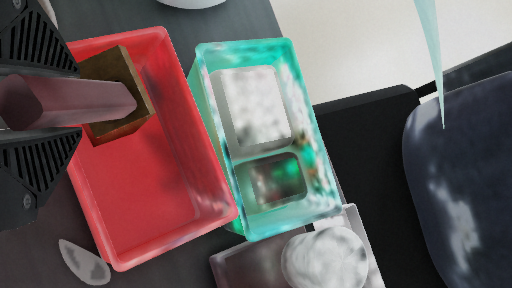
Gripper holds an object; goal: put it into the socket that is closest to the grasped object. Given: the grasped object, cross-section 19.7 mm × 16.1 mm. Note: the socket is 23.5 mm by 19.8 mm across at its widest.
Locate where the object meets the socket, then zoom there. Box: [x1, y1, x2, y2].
[80, 50, 180, 150]
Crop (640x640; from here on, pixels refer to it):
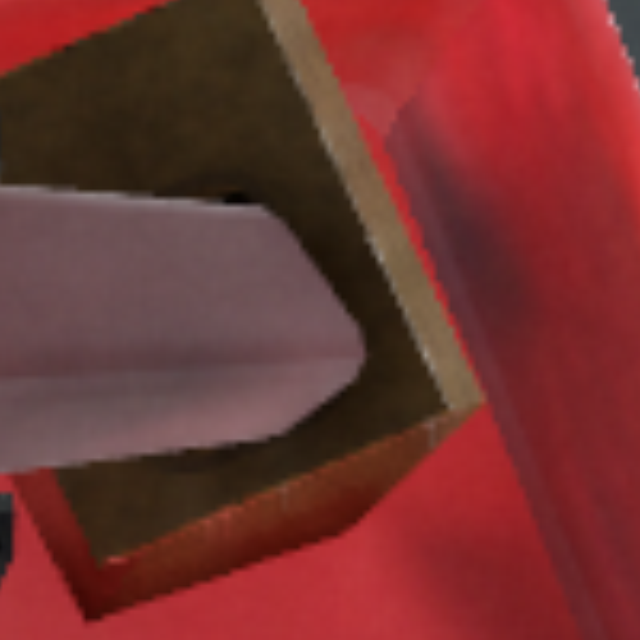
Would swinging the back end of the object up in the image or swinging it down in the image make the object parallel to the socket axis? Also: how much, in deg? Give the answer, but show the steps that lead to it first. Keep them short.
Leading end at (256, 323)
50 mm back along its center line: (33, 329)
If it were straight, that would be at (102, 335)
The difference has a component of 6.3 px up in the image
At about 12.58 px/mm, that's 6.3 / 12.58 = 0.5 mm
Its back end leans asin(0.5 / 50) = 1° that way, so its leading end points down in the image
Final answer: down, 1°
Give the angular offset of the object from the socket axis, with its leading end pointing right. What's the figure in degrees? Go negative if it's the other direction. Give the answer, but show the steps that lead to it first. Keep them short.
Leading end at (256, 323)
50 mm back along its center line: (33, 329)
If it were straight, that would be at (102, 335)
The difference has a component of 69.7 px left
At about 12.7 px/mm, that's 69.7 / 12.7 = 5.5 mm
Its back end leans asin(5.5 / 50) = 6° that way, so its leading end points right
Final answer: +6
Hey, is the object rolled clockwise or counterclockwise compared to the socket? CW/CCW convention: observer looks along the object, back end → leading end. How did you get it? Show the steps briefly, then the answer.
Across its leading end, its midline runs from (196, 239) to (316, 407)
Matched to the socket, that would run from (213, 229) to (298, 417)
So it's rolled about 12° counterclockwise
Final answer: counterclockwise
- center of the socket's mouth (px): (203, 322)
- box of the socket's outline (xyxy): [75, 188, 330, 456]
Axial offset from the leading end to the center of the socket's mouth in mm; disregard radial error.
Can't tell exactly when looking along the axis: about 0 to 25 mm. A look from the side would help.
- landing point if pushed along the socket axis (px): (263, 323)
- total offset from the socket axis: 5.7 mm
